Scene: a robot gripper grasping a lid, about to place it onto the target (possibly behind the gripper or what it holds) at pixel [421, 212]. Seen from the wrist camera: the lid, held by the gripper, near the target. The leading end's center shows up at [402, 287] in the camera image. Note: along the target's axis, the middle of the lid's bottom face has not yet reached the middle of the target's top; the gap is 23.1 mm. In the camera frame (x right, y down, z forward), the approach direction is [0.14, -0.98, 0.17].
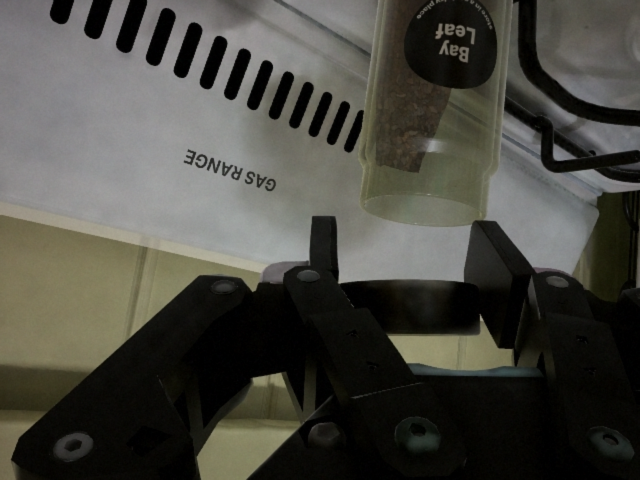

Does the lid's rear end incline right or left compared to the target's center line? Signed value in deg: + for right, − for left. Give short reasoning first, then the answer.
Leading end at [402, 287]
10 mm back along its center line: [402, 321]
If it were straight, that would be at [398, 320]
The difference has a component of 4.4 px right
At about 3.45 px/mm, that's 4.4 / 3.45 = 1.3 mm
Its rear end leans asin(1.3 / 10) = 7° that way, so its leading end points left
Answer: 7
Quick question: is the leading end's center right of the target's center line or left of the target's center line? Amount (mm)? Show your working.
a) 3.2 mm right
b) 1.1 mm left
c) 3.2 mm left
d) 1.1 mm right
Leading end at [402, 287], target at [421, 212]
Gap along the axis ≈ 23.1 mm
Pushed straight on, it lands at [410, 211]
Its miss has a component of 10.6 px left
Scale that way ≈ 3.35 px/mm
Offset = 10.6 / 3.35 = 3.2 mm
Answer: c
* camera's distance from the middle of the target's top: 17.1 cm
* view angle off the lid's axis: 84 degrees
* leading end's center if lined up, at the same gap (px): [413, 288]
